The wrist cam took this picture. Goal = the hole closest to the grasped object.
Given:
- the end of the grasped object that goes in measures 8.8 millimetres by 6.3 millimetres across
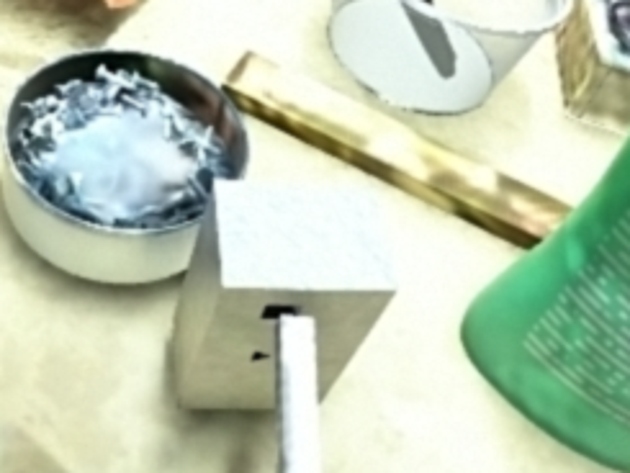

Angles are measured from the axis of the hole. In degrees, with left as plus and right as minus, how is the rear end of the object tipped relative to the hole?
+6°
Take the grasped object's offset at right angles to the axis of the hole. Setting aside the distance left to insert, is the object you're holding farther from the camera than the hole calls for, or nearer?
Nearer
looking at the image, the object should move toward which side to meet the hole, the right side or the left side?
the left side
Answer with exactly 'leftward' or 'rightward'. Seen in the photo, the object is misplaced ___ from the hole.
rightward
